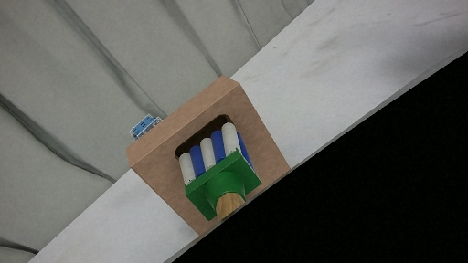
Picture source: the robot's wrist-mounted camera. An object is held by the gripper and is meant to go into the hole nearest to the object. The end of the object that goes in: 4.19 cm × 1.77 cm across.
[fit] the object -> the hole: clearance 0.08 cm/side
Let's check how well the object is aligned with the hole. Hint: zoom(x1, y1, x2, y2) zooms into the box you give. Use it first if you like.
zoom(120, 70, 310, 260)
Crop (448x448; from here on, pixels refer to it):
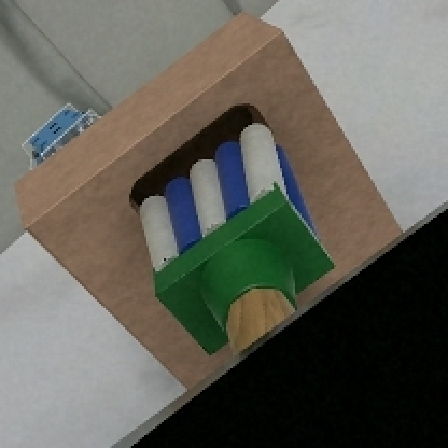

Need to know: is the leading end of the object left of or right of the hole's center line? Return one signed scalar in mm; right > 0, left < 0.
+0.8

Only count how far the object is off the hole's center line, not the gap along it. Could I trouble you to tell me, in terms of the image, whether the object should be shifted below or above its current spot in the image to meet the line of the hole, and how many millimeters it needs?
Above, 2.5 mm

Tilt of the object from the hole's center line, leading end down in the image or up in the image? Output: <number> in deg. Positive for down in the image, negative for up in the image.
+2.5

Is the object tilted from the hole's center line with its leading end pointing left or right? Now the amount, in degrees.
right, 11.6°

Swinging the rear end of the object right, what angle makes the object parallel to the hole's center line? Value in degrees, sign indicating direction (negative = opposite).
+11.6

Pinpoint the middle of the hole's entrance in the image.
[203, 168]

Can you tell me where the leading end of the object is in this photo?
[213, 183]

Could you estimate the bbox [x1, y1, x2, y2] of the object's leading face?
[132, 116, 291, 248]

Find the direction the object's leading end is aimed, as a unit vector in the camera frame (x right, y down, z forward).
[-0.20, -0.32, 0.93]

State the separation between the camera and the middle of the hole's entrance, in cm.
19.5 cm

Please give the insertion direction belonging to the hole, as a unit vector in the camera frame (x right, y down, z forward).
[-0.40, -0.34, 0.85]

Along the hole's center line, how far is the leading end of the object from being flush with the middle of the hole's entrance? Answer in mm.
5.4 mm

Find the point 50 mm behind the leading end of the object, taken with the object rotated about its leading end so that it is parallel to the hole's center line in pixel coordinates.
[291, 274]

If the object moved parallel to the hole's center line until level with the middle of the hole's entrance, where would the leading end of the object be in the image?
[206, 175]

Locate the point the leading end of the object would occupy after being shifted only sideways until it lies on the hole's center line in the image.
[210, 175]
